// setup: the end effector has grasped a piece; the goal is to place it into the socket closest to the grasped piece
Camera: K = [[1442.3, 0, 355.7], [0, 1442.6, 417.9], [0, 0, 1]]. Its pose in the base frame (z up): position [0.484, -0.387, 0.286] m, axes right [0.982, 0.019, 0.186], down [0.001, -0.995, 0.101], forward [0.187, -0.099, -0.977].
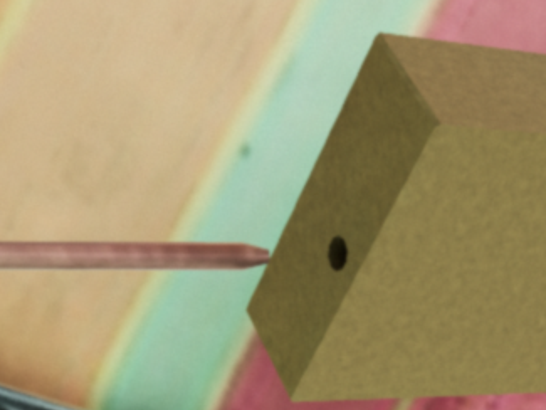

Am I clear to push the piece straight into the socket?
Not yet. Tilt the piece's back end 22 degrees to the near side, pivoting on its leading end. Shift the piece 0.7 mm toward the top of the picture and 7.9 mm to the near side. Then push it straight in.
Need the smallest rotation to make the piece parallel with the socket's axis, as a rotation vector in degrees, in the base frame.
[0, 22, -1]
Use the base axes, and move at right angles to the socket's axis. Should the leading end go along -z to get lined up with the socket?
No
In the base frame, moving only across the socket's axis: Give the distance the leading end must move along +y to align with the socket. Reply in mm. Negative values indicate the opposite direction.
0.6
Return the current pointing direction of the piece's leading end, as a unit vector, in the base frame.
[1.00, 0.02, -0.01]
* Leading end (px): (268, 256)
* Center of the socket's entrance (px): (337, 253)
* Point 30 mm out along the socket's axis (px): (142, 247)
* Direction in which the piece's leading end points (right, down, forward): [0.98, -0.02, 0.19]
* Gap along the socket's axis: 6.6 mm
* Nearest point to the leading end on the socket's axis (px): (297, 252)
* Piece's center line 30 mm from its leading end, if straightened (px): (70, 251)
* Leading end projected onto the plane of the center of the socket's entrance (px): (308, 257)
